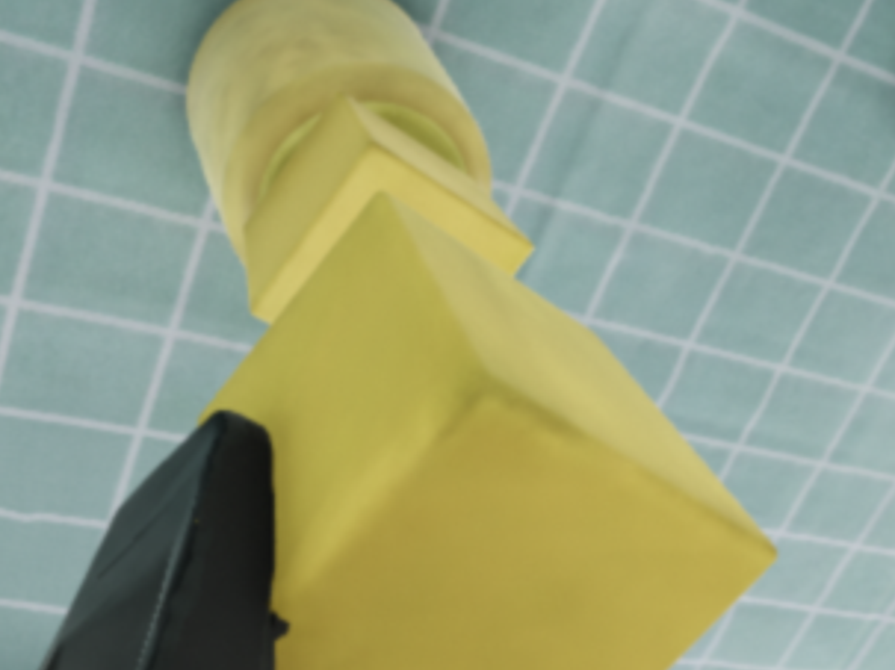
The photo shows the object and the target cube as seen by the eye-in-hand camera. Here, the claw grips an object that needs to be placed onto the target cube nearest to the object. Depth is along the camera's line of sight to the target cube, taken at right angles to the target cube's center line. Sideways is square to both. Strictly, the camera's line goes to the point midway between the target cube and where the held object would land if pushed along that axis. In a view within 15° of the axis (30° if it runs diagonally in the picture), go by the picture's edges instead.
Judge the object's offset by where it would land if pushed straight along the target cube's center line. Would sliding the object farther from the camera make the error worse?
No
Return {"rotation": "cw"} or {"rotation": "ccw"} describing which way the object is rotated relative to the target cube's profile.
{"rotation": "cw"}
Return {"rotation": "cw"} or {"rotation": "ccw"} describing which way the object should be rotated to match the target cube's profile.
{"rotation": "ccw"}
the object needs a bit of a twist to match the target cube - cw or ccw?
ccw
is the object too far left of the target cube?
yes
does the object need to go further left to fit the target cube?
no
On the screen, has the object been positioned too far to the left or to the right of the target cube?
It has been positioned too far to the left.
